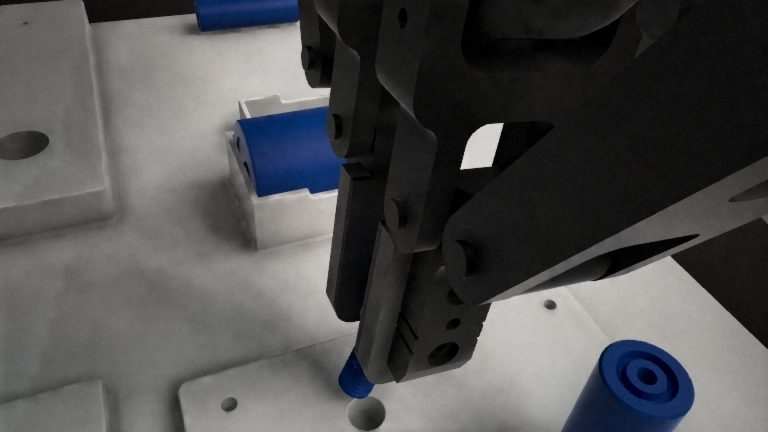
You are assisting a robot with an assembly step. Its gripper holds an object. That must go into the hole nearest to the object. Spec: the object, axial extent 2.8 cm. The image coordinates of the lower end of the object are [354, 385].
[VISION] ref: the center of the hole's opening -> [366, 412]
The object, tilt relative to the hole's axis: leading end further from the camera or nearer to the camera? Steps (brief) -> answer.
Leading end at [354, 385]
10 mm back along its center line: [369, 355]
If it were straight, that would be at [355, 360]
The difference has a component of 7.4 px further from the camera
At about 3.77 px/mm, that's 7.4 / 3.77 = 2.0 mm
Its top leans asin(2.0 / 10) = 12° that way, so its leading end points nearer to the camera
=> nearer

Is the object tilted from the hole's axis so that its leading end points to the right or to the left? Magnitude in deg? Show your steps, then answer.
Leading end at [354, 385]
10 mm back along its center line: [369, 355]
If it were straight, that would be at [355, 360]
The difference has a component of 13.8 px to the right
At about 4.48 px/mm, that's 13.8 / 4.48 = 3.1 mm
Its top leans asin(3.1 / 10) = 18° that way, so its leading end points to the left
=> left, 18°

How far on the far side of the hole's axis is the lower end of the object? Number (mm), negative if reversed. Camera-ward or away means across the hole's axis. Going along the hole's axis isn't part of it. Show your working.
Leading end at [354, 385], hole at [366, 412]
Gap along the axis ≈ 5.5 mm
Pushed straight in, it lands at [353, 398]
Its miss has a component of 12.9 px further from the camera
Scale that way ≈ 3.81 px/mm
Offset = 12.9 / 3.81 = 3.4 mm
=> 3.4

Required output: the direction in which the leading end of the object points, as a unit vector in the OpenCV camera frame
[-0.38, 0.80, 0.46]

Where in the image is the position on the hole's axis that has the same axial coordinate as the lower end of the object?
[367, 399]
